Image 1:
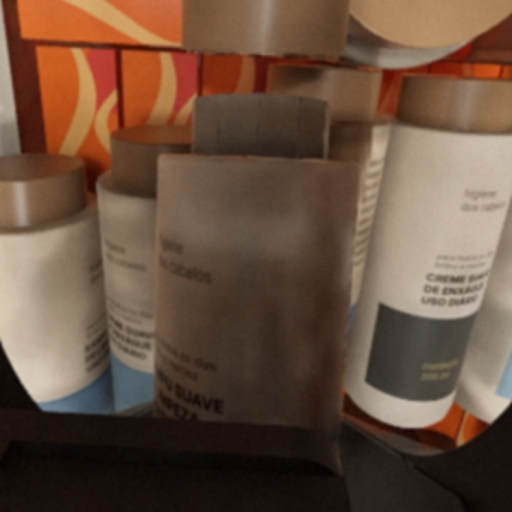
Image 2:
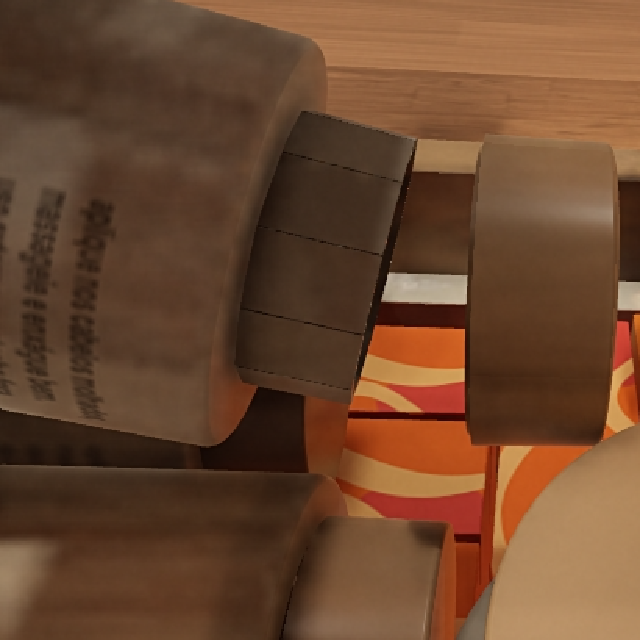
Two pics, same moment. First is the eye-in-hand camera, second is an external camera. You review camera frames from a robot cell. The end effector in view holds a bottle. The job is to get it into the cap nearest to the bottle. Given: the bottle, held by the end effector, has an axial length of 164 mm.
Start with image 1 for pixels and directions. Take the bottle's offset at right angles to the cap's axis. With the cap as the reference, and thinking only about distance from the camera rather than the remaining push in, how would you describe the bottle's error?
Closer to the camera than the target
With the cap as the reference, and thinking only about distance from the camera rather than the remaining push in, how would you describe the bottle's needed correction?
Further from the camera
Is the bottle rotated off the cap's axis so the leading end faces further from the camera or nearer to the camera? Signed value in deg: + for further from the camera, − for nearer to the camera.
12
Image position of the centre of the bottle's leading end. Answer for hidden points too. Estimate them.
(260, 103)
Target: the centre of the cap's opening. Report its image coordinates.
(262, 55)
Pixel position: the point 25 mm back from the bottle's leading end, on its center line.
(256, 189)
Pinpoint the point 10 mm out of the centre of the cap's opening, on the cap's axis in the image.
(259, 91)
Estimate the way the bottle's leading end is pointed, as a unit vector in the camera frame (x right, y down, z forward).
[0.04, -0.99, -0.12]
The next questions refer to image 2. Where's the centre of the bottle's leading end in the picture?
(386, 269)
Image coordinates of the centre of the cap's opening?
(476, 288)
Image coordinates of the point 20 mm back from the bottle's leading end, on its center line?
(244, 236)
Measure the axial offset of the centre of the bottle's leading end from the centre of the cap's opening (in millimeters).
13.0 mm
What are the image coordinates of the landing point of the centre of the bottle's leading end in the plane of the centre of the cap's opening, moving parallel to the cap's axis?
(476, 273)
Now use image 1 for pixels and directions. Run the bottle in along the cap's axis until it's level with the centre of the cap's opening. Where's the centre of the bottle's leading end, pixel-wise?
(264, 55)
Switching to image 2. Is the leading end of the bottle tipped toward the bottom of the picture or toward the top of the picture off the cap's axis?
down
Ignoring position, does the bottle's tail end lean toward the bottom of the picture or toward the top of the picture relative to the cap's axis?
up
